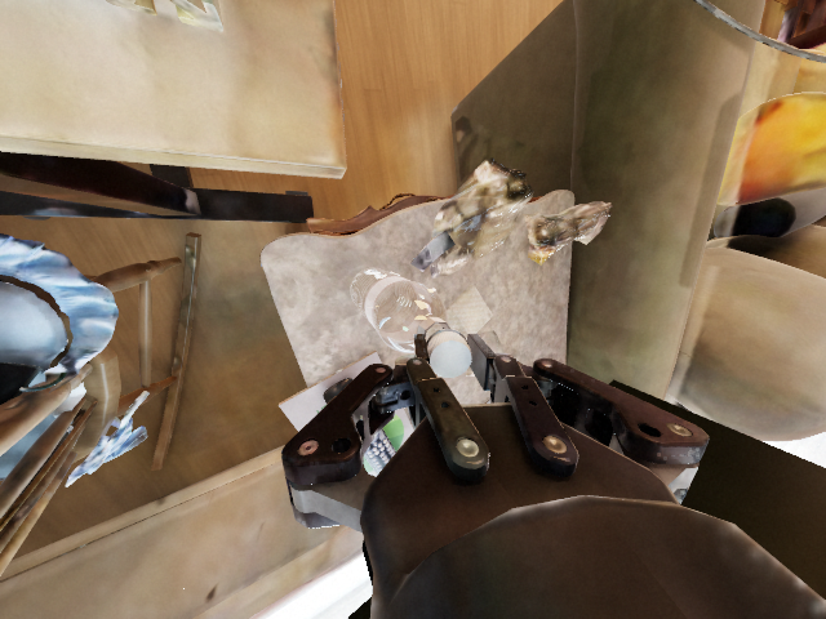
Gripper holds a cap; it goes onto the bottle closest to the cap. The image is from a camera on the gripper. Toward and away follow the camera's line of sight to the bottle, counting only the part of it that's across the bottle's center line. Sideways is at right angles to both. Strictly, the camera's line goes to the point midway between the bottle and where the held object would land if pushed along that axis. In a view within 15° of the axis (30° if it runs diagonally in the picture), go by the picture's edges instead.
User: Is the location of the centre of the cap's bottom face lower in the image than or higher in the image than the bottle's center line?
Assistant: lower
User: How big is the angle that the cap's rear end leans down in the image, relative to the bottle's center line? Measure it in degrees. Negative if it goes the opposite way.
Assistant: 15
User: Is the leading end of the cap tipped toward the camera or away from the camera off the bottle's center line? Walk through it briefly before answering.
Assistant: Leading end at [446, 348]
10 mm back along its center line: [449, 355]
If it were straight, that would be at [454, 354]
The difference has a component of 2.9 px toward the camera
At about 1.16 px/mm, that's 2.9 / 1.16 = 2.5 mm
Its rear end leans asin(2.5 / 10) = 14° that way, so its leading end points away from the camera
So: away
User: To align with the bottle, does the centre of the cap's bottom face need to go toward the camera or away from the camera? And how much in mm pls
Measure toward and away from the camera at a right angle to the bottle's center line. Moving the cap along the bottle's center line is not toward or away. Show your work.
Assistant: Leading end at [446, 348], bottle at [437, 337]
Gap along the axis ≈ 8.2 mm
Pushed straight on, it lands at [440, 344]
Its miss has a component of 6.3 px away from the camera
Scale that way ≈ 1.11 px/mm
Offset = 6.3 / 1.11 = 5.7 mm
So: 5.7 mm toward
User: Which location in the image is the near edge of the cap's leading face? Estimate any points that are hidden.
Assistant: [430, 335]
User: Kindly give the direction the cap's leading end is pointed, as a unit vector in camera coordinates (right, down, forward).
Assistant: [-0.04, -0.30, 0.95]
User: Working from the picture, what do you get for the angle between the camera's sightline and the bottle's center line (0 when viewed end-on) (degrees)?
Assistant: 37
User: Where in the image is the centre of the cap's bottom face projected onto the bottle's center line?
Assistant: [443, 341]
